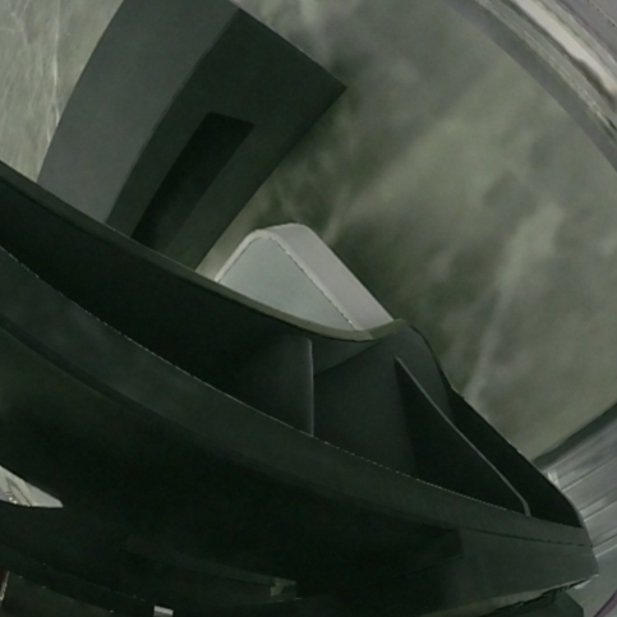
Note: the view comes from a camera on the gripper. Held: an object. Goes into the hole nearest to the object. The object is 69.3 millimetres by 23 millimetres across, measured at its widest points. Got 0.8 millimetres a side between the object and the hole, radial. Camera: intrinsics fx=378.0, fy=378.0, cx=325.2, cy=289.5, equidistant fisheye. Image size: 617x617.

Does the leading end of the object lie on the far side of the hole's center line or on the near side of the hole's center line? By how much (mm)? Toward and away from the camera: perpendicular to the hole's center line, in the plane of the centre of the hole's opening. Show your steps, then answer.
Leading end at (222, 283), hole at (172, 207)
Gap along the axis ≈ 25.1 mm
Pushed straight in, it lands at (180, 232)
Its miss has a component of 24.5 px to the far side
Scale that way ≈ 1.22 px/mm
Offset = 24.5 / 1.22 = 20.1 mm
Final answer: far side, 20.1 mm
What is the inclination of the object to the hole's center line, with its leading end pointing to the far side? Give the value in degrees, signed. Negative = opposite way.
1
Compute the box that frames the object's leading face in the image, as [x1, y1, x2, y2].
[165, 219, 288, 341]
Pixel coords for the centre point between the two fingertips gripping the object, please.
(309, 379)
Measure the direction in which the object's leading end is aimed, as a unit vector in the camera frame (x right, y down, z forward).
[-0.67, -0.74, 0.06]
